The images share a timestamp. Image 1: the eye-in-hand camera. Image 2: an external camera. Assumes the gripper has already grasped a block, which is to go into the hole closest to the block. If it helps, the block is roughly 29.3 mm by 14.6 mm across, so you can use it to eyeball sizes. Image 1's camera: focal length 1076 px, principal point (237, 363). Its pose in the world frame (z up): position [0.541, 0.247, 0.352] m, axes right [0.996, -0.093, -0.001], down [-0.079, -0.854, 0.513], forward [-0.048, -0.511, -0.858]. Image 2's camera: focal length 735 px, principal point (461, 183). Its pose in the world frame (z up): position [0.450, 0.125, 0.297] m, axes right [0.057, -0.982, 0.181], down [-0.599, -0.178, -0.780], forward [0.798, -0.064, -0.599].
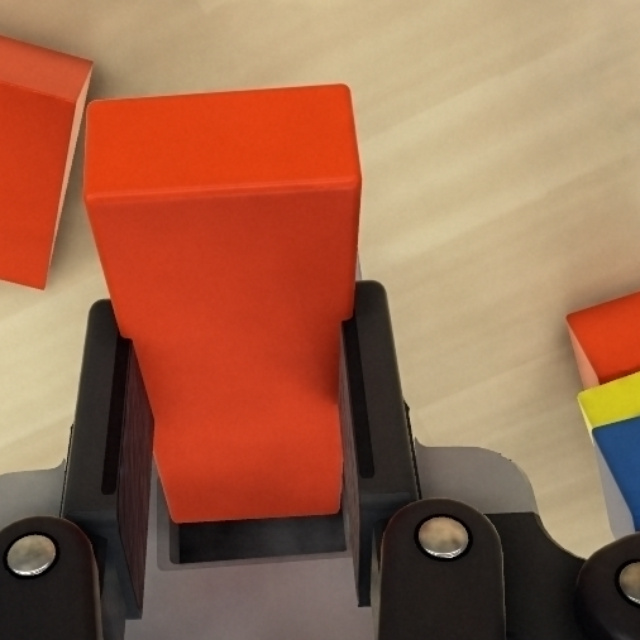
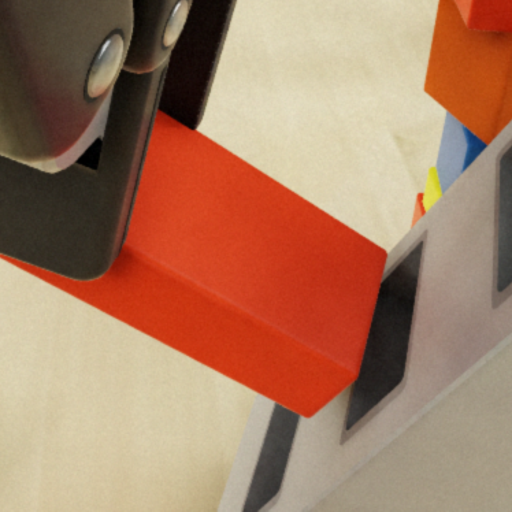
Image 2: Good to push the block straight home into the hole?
No. Swing the block's back end 3 degrees toward the bottom of the picture, pivoting on its leading end. Move the block 2.9 mm toward the top of the picture and 3.0 mm nearer to the camera. Then push it straight in.
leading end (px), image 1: (253, 482)
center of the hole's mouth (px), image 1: (256, 513)
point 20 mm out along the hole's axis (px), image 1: (248, 460)
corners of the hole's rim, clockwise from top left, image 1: (168, 478), (340, 464), (350, 551), (169, 564)
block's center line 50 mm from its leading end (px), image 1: (238, 330)
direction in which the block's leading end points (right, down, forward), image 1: [0.05, 0.51, 0.86]
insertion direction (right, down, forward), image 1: [0.08, 0.55, 0.83]
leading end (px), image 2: (352, 331)
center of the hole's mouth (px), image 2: (386, 329)
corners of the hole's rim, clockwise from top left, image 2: (423, 238), (403, 380), (344, 433), (374, 290)
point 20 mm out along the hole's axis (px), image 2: (282, 274)
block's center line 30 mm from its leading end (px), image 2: (195, 239)
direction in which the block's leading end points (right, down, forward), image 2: [0.78, 0.54, 0.32]
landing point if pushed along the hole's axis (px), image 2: (373, 342)
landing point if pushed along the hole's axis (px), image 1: (255, 492)
